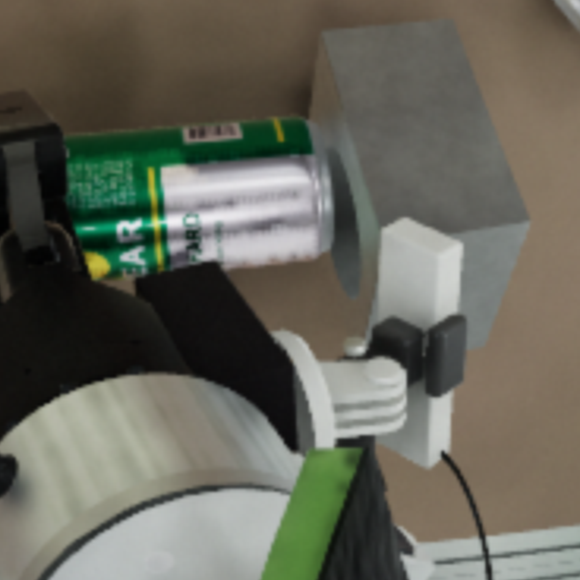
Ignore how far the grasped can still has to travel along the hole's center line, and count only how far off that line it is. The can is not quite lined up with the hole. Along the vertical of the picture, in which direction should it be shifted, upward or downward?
Downward
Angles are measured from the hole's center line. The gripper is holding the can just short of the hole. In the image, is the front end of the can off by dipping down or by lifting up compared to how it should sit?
down
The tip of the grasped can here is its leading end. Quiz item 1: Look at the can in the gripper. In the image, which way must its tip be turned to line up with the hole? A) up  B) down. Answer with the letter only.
A
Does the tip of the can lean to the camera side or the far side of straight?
It leans to the camera side, by 3°.
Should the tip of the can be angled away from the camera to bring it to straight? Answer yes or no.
yes
